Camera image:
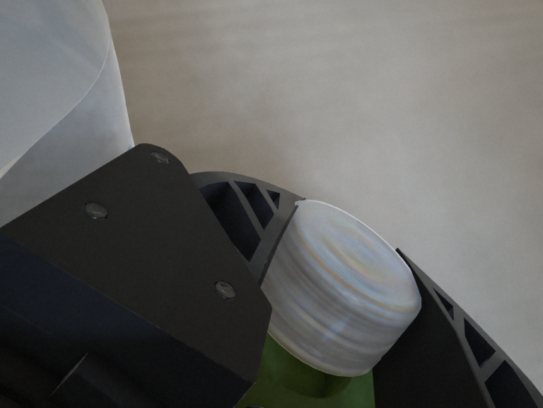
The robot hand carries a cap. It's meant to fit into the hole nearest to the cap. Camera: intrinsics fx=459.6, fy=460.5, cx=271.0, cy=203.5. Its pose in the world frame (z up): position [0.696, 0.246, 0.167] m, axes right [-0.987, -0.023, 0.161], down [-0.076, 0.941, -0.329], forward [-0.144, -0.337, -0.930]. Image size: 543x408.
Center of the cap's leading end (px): (310, 307)
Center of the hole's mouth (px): (288, 319)
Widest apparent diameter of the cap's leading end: 166 px
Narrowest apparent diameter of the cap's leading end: 85 px
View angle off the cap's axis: 59°
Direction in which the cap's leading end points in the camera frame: [-0.52, 0.75, 0.40]
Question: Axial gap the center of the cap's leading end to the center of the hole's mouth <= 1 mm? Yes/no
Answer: No
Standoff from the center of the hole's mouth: 8.2 mm
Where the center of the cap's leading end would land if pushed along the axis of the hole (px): (290, 326)
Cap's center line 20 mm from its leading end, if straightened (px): (361, 256)
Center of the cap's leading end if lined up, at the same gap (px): (307, 300)
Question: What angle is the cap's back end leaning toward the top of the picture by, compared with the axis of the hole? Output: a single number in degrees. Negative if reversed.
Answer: +5
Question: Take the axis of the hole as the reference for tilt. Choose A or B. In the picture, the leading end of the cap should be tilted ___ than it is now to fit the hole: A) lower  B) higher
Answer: B
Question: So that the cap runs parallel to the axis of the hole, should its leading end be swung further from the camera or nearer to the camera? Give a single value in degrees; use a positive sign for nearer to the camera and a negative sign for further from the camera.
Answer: 0
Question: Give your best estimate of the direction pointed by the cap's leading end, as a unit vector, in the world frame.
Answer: [0.40, 0.58, -0.71]
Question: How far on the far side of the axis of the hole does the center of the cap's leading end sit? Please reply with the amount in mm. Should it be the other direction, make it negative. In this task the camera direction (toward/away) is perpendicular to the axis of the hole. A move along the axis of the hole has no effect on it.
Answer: -1.7
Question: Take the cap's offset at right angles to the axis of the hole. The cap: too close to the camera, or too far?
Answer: Too close
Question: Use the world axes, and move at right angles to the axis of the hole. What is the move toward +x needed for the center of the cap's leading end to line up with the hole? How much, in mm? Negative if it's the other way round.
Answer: +0.4
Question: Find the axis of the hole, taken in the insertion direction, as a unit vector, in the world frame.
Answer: [0.46, 0.53, -0.71]
